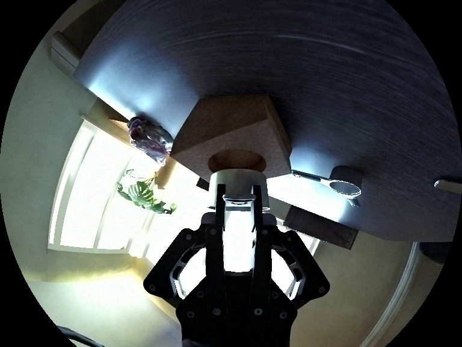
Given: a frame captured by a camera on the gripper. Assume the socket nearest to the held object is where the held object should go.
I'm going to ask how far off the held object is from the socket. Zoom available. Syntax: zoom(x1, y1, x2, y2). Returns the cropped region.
zoom(150, 130, 270, 250)
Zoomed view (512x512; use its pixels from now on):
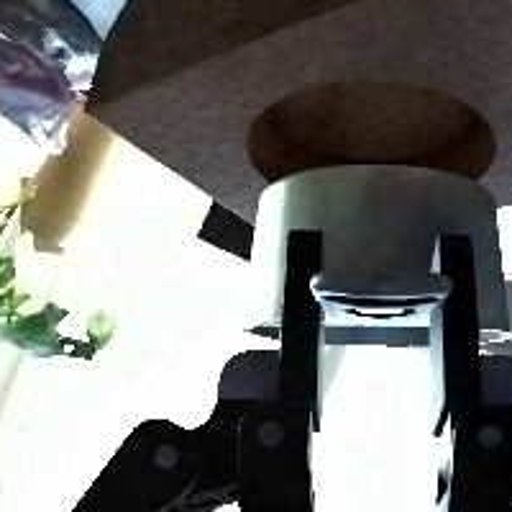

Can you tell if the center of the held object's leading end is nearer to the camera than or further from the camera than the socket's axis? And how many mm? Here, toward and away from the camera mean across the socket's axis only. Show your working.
Leading end at (377, 201), socket at (371, 155)
Gap along the axis ≈ 13.0 mm
Pushed straight in, it lands at (378, 167)
Its miss has a component of 11.6 px further from the camera
Scale that way ≈ 1.5 px/mm
Offset = 11.6 / 1.5 = 7.7 mm
Final answer: further, 7.7 mm

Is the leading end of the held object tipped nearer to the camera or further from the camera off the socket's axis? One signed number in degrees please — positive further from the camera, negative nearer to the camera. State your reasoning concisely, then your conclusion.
If it were straight, the held object would be seen about 63° from end-on
It's seen about 74° from end-on
Its rear end leans 74 - 63 = 11° further from the camera, so its leading end points nearer to the camera
Final answer: -11

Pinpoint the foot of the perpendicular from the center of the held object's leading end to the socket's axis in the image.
(370, 190)
